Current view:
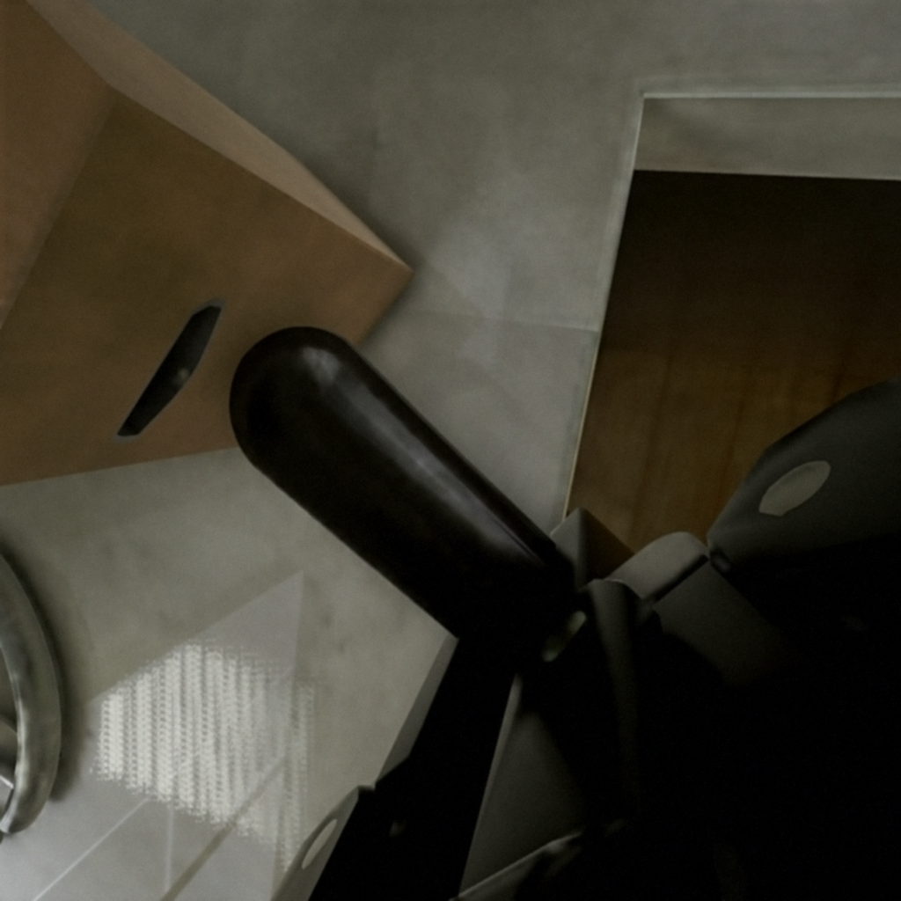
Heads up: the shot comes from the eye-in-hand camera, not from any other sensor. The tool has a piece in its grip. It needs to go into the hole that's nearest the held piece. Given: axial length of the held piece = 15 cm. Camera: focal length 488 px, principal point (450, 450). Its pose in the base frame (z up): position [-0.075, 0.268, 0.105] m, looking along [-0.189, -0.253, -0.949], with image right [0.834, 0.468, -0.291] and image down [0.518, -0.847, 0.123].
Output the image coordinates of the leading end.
(245, 359)
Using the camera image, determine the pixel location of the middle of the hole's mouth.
(173, 374)
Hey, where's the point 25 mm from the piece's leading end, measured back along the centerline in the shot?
(372, 465)
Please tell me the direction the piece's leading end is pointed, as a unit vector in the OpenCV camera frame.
[-0.77, -0.64, -0.01]
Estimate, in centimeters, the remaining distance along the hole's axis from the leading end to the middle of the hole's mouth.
0.56 cm
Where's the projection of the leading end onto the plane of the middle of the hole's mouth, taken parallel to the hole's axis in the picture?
(221, 334)
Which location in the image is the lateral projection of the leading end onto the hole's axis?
(197, 400)
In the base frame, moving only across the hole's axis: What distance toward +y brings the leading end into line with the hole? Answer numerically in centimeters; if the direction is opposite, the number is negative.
-0.82
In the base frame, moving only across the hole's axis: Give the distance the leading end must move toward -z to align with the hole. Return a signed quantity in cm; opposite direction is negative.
-0.38
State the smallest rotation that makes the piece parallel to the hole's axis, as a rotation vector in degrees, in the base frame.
[-2, -9, -3]
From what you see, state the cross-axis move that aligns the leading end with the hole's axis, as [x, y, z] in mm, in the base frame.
[-2.1, -8.2, 3.8]
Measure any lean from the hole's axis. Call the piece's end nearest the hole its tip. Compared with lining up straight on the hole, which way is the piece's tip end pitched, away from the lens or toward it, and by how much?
Toward the lens, 6°
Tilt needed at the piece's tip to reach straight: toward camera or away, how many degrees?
Away, 6°
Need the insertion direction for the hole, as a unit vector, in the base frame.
[-0.97, 0.24, 0.00]
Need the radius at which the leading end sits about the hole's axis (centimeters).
0.93
